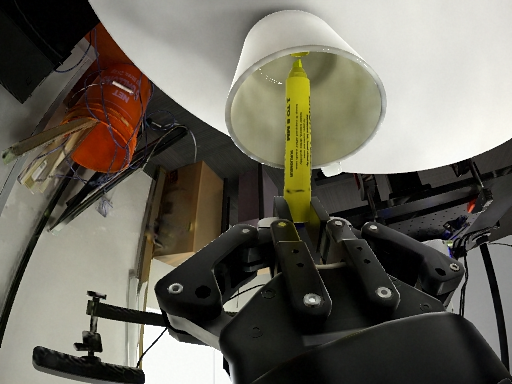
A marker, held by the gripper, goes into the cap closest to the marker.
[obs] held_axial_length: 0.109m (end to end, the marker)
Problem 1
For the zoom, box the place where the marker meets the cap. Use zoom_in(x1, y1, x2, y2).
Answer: zoom_in(240, 0, 340, 100)
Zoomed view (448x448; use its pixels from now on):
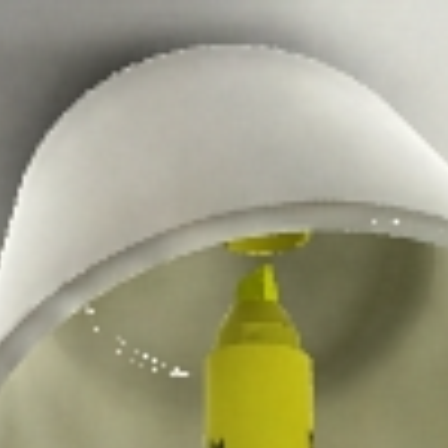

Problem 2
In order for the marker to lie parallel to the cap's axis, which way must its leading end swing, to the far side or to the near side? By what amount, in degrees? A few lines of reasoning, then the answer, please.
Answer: If it were straight, the marker would be seen about 67° from end-on
It's seen about 65° from end-on
Its rear end leans 67 - 65 = 2° to the near side, so its leading end points to the far side
=> 2 deg to the near side
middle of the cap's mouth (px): (259, 234)
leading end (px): (258, 266)
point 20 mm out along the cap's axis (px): (262, 350)
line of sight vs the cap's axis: 65 deg
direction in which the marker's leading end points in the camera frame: [0.01, -1.00, -0.08]
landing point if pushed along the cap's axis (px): (257, 228)
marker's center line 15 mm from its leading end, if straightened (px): (260, 356)
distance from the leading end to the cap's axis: 2.3 mm
